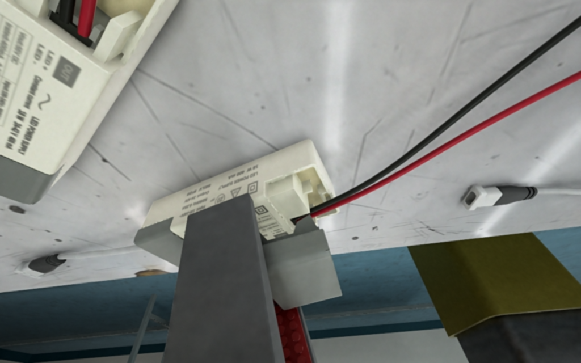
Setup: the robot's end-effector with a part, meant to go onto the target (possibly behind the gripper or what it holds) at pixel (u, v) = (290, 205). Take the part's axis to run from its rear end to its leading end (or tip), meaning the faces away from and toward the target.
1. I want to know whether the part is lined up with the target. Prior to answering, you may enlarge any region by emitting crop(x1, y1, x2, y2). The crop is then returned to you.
crop(190, 160, 360, 330)
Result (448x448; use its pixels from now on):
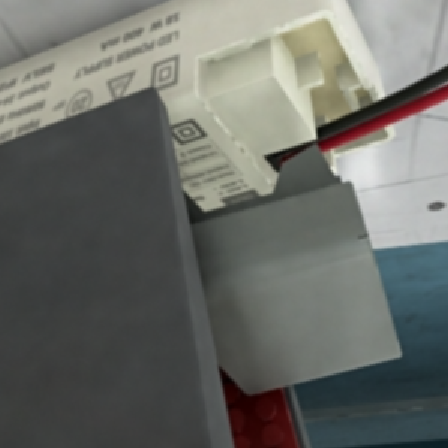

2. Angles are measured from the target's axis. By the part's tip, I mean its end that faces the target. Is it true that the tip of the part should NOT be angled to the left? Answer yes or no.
yes

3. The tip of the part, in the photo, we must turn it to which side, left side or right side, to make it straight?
right

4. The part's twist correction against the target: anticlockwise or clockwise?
The twist correction is anticlockwise.

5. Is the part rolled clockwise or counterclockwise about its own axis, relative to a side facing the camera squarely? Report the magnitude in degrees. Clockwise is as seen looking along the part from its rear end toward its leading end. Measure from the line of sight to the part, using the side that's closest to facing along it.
counterclockwise, 9 degrees

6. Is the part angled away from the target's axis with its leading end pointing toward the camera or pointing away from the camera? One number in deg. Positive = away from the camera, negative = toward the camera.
2

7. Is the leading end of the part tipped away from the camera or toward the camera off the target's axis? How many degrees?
away, 2 degrees
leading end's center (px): (270, 225)
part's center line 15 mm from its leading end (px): (287, 322)
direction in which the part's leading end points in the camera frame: [-0.15, -0.68, 0.72]
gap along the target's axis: 20 mm
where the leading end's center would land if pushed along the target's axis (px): (263, 122)
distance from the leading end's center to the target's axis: 1 mm
